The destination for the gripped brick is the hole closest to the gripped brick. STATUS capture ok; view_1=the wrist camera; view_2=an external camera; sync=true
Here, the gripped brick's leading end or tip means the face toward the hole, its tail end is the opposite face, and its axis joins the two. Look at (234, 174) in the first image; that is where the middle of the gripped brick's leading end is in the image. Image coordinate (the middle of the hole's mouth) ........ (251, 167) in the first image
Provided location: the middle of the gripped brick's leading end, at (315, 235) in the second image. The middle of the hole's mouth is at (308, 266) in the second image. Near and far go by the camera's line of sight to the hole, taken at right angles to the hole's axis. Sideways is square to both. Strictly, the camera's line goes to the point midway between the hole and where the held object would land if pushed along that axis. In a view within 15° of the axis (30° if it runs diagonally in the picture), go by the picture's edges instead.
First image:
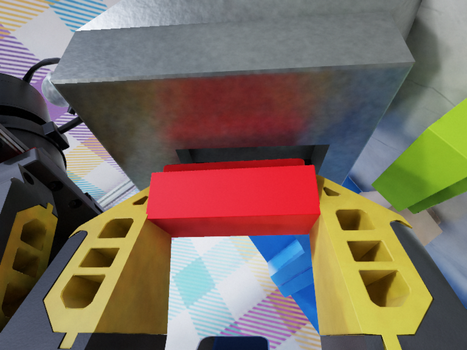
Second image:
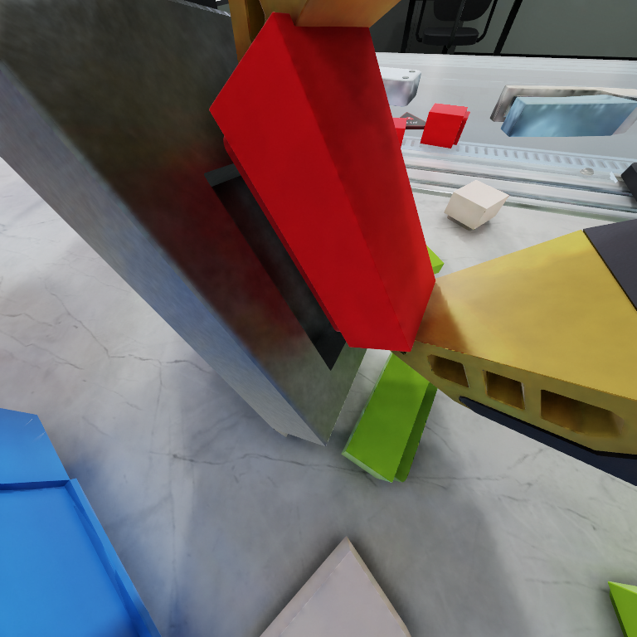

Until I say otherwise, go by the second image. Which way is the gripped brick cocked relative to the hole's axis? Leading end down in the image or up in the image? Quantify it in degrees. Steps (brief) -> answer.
Leading end at (315, 235)
20 mm back along its center line: (375, 214)
If it were straight, that would be at (378, 211)
The difference has a component of 2.4 px down in the image
At about 4.38 px/mm, that's 2.4 / 4.38 = 0.5 mm
Its tail end leans asin(0.5 / 20) = 1° that way, so its leading end points up in the image
=> up, 1 degree
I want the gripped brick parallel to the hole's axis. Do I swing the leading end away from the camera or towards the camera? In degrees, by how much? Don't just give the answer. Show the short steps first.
If it were straight, the gripped brick would be seen about 55° from end-on
It's seen about 50° from end-on
Its tail end leans 55 - 50 = 5° towards the camera, so its leading end points away from the camera
=> towards, 5 degrees
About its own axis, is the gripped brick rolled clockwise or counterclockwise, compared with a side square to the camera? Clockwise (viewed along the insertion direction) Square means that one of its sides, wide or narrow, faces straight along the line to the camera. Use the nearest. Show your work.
Across its leading end, its midline runs from (257, 122) to (353, 309)
Square to the camera, that would run from (278, 121) to (343, 322)
So it's rolled about 15° counterclockwise
=> counterclockwise
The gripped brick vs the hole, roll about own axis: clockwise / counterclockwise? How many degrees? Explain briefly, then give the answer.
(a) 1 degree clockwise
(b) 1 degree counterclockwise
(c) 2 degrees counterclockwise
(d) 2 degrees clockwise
Across its leading end, its midline runs from (257, 122) to (353, 309)
Matched to the hole, that would run from (260, 121) to (352, 311)
So it's rolled about 2° counterclockwise
=> c
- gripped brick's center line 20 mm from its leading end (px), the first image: (234, 218)
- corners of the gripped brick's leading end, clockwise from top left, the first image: (161, 164), (305, 157), (297, 184), (179, 188)
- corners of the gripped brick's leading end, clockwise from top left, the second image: (215, 136), (288, 112), (367, 287), (337, 335)
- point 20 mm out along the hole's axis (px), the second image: (364, 250)
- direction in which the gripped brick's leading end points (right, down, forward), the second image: [-0.74, 0.02, 0.68]
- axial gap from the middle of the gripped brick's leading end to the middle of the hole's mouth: 5.6 mm
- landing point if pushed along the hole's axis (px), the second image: (301, 240)
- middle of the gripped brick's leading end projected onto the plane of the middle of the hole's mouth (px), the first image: (234, 164)
